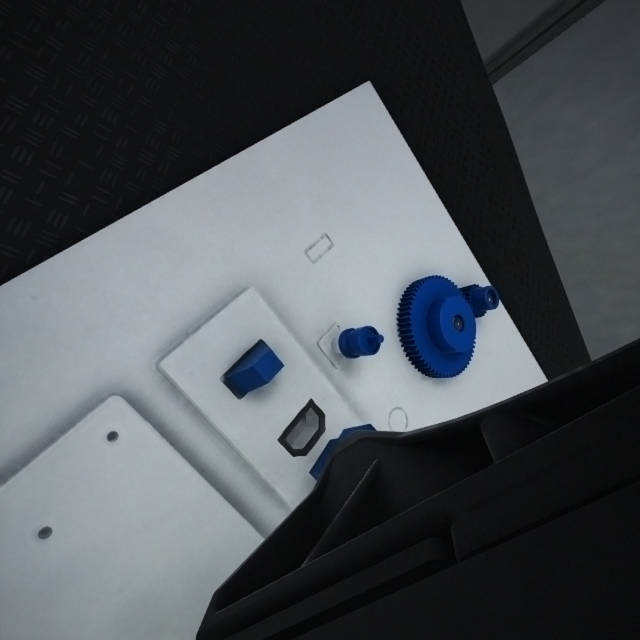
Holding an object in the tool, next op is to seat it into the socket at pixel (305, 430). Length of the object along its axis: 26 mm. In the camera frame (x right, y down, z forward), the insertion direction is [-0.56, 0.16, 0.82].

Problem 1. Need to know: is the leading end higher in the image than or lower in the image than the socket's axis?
Lower
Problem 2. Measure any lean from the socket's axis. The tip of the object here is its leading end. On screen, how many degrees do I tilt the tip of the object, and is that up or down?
12°, up
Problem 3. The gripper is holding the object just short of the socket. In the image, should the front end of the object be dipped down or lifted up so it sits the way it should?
up
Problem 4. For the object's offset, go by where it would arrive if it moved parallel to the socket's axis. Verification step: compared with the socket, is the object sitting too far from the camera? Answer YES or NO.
YES
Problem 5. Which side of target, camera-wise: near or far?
Far.
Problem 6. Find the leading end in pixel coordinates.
[326, 462]
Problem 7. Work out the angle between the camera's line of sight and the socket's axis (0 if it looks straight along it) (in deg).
32
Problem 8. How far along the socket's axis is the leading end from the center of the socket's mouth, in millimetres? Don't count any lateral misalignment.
12.7 mm
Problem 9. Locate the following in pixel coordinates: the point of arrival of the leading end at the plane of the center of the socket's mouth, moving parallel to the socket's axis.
[309, 457]
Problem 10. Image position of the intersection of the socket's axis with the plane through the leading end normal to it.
[321, 433]
